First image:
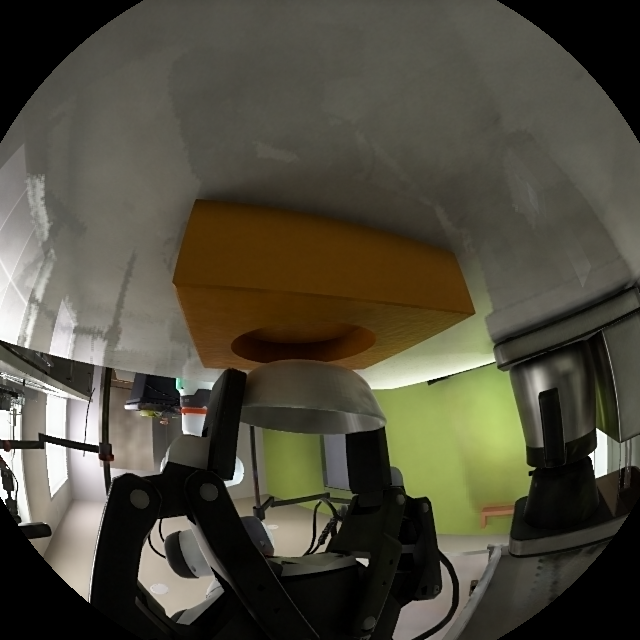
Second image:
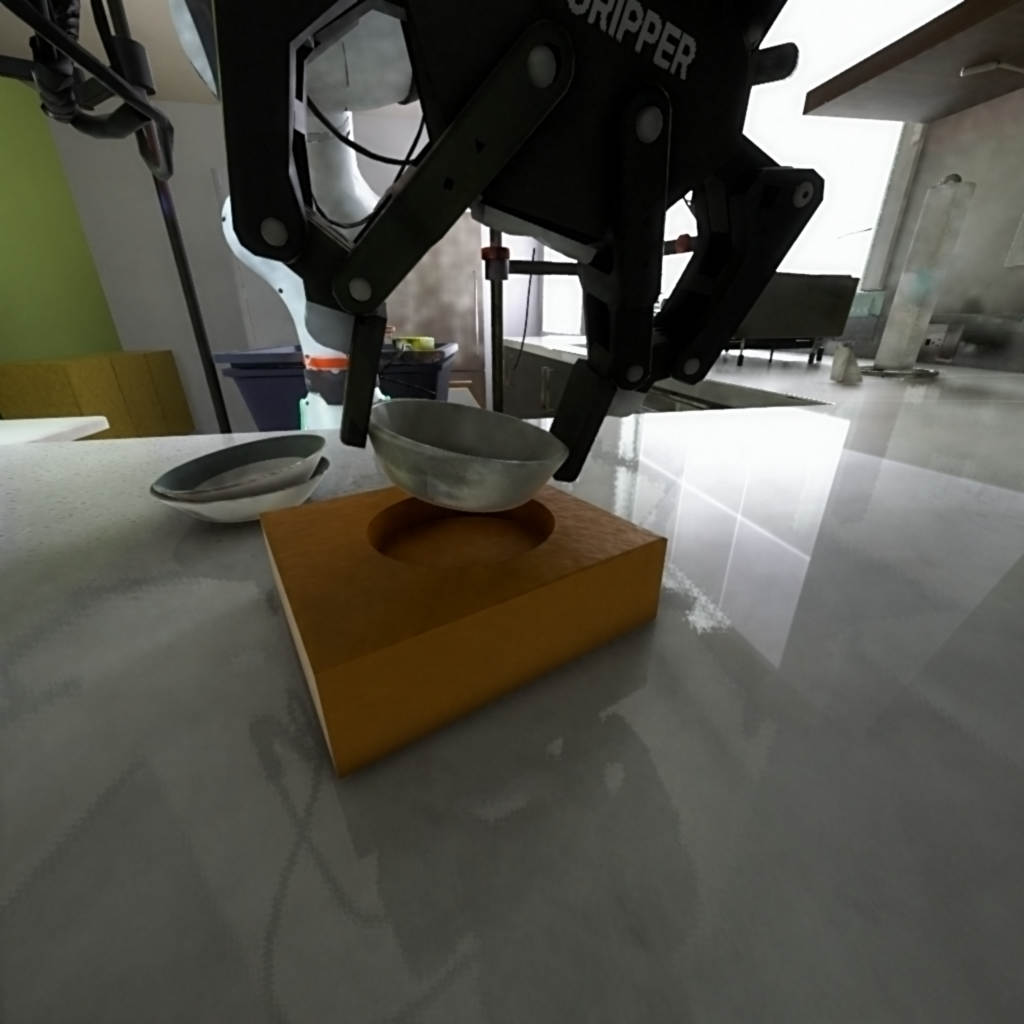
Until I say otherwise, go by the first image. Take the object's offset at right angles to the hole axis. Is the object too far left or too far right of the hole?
right
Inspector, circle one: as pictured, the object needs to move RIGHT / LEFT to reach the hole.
Left
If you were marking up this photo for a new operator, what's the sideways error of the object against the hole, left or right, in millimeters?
Right, 1 mm
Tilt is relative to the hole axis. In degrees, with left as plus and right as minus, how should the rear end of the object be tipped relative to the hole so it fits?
-7.8°
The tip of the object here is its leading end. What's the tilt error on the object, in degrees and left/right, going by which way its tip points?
7.8° right
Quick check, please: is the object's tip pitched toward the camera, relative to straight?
No
